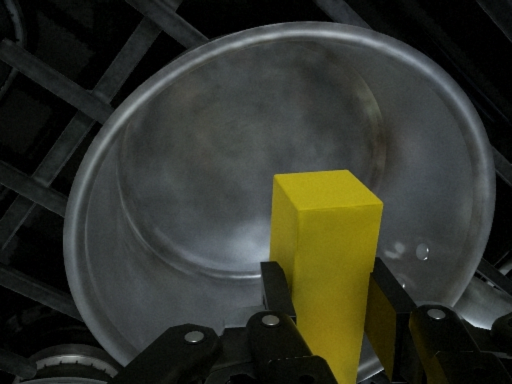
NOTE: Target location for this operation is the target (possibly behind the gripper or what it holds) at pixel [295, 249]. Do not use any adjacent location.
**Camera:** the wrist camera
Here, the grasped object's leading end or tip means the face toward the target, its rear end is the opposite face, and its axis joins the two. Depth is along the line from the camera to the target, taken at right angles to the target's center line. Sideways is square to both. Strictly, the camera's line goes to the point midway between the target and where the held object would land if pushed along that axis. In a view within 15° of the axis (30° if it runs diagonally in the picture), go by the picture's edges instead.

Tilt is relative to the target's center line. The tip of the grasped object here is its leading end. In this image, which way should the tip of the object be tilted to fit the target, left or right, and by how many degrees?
Right, 4 degrees
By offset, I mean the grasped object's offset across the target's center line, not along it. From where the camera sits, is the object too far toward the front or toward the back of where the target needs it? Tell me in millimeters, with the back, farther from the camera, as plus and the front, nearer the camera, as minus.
+9.5 mm
